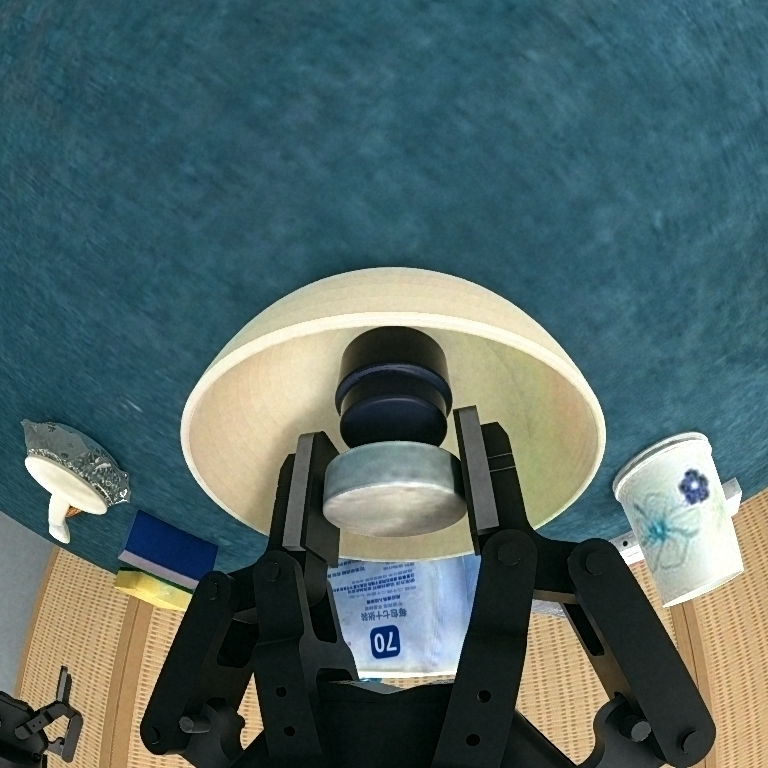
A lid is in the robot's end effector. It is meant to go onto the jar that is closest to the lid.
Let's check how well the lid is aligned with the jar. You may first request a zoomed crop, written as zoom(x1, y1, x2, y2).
zoom(270, 350, 490, 570)
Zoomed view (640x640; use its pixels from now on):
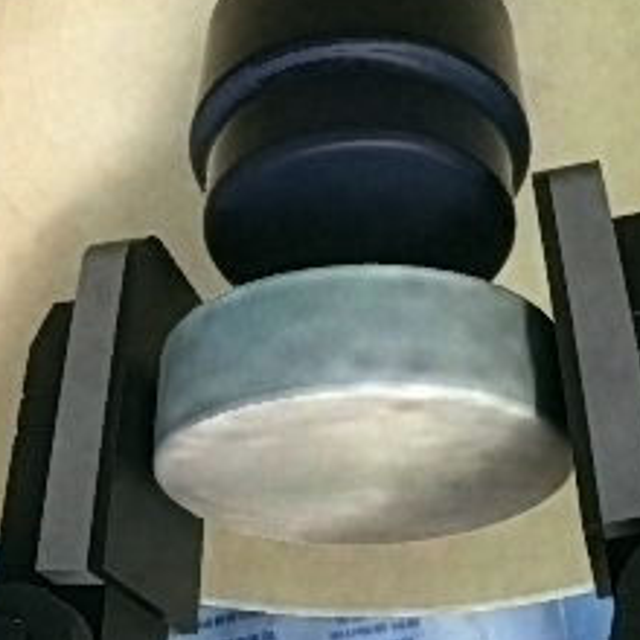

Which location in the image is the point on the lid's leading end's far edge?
[361, 446]

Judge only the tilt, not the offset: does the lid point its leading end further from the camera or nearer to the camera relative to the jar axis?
Nearer

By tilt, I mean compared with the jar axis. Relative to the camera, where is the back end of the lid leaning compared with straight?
Away from the camera

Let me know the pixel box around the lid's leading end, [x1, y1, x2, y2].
[160, 260, 563, 445]

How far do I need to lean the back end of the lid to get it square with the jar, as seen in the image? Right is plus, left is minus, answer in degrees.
-2°

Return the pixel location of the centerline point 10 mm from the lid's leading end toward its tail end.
[365, 460]

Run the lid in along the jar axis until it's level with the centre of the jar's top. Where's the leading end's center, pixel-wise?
[363, 247]

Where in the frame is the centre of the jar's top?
[358, 249]

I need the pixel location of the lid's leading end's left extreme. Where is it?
[162, 368]

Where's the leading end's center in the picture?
[362, 367]

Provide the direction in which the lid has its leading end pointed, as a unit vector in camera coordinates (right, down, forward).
[-0.01, -0.75, 0.66]

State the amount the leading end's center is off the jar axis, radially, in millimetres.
0.6 mm

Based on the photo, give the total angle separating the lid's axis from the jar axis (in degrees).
5 deg
